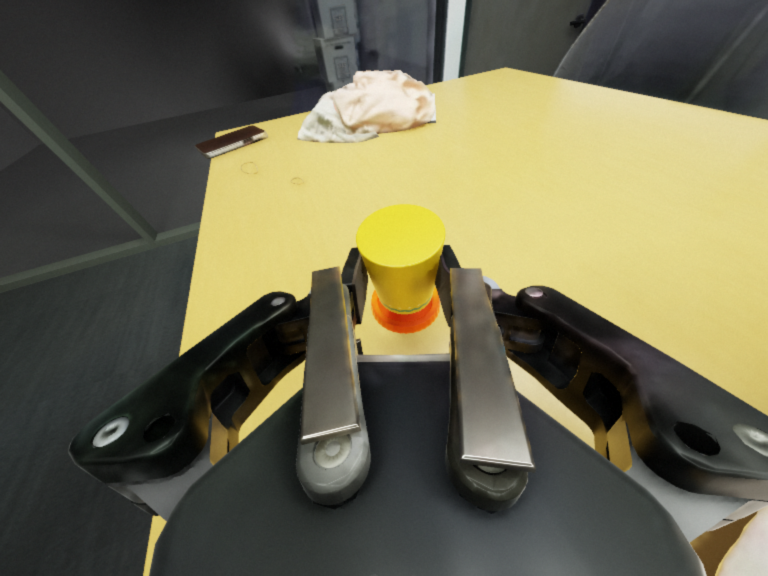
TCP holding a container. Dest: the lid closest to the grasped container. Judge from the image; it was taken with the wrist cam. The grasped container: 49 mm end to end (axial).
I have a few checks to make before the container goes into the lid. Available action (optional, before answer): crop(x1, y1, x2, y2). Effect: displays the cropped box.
crop(320, 210, 530, 420)
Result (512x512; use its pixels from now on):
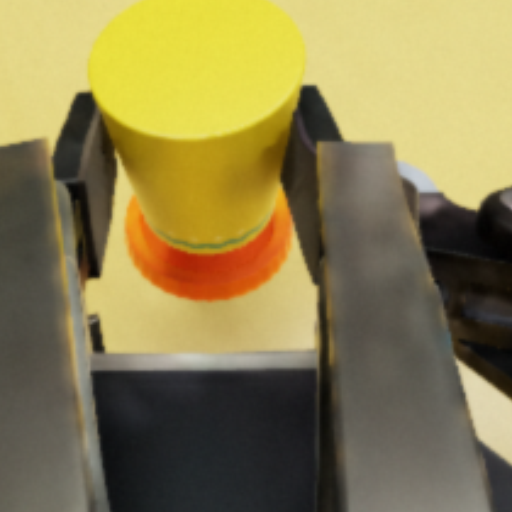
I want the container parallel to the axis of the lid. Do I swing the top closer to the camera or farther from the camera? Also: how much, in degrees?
farther, 5.5°
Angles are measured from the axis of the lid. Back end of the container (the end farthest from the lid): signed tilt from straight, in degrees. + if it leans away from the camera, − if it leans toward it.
-5.5°
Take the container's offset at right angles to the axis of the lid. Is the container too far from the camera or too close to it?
Too close to the camera, by 8.7 mm.
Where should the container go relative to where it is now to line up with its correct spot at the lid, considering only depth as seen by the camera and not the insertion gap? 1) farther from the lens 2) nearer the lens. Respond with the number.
1
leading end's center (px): x=207, y=196
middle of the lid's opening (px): x=207, y=214
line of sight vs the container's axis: 33.9°
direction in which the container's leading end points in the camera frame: [0.12, 0.56, 0.82]
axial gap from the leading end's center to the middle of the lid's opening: 18.9 mm
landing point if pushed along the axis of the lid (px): x=209, y=238
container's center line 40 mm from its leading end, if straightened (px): x=201, y=73
